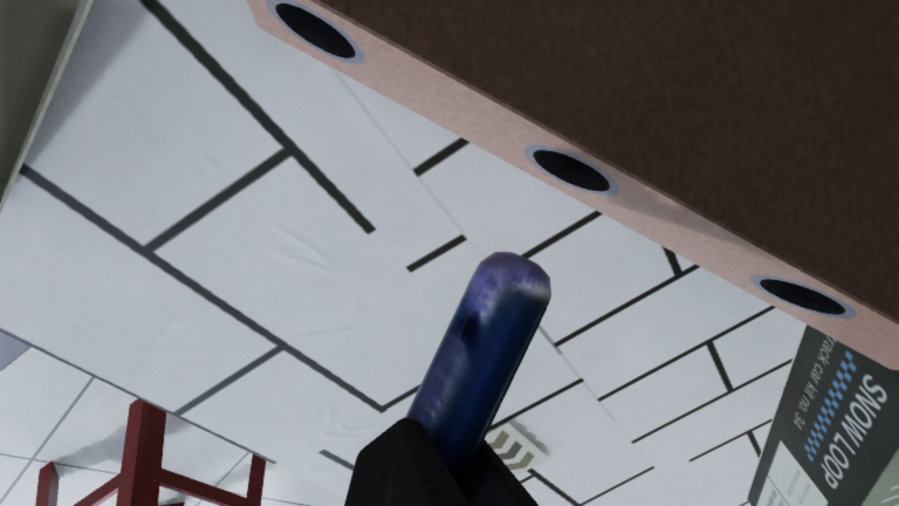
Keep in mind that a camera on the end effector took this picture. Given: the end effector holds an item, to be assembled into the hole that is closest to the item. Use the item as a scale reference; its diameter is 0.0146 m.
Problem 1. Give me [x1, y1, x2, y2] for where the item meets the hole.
[370, 76, 800, 506]
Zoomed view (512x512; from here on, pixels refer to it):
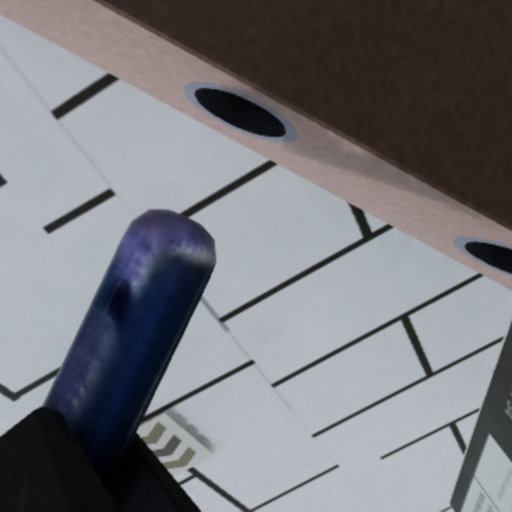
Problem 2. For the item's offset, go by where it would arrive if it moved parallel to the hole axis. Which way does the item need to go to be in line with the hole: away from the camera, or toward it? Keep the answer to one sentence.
It needs to go away from the camera.
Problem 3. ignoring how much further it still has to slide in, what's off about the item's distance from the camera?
it's too close
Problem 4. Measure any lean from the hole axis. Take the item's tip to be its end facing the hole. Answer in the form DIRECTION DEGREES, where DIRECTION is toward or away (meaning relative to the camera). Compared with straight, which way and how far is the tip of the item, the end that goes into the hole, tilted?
toward 4
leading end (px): (185, 217)
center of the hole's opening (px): (239, 113)
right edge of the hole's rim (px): (285, 134)
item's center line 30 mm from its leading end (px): (99, 396)
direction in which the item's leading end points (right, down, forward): [0.43, -0.90, 0.02]
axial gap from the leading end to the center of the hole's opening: 0.020 m
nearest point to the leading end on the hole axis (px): (185, 223)
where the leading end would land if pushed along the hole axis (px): (241, 102)
